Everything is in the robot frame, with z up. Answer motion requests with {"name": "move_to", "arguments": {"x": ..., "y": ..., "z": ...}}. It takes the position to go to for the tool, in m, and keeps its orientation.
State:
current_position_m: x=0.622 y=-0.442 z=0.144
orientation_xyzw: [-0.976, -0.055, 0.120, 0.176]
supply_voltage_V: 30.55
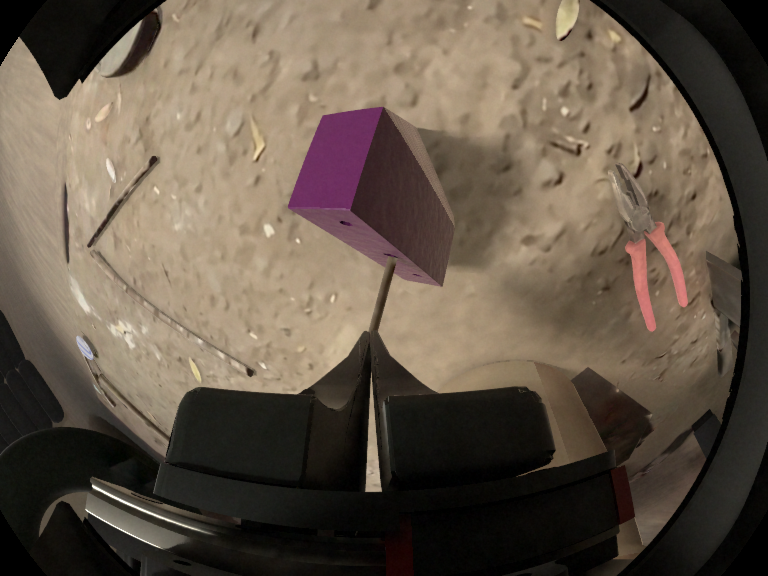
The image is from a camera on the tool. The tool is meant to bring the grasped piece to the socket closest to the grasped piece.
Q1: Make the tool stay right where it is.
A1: {"name": "move_to", "arguments": {"x": 0.622, "y": -0.442, "z": 0.144}}
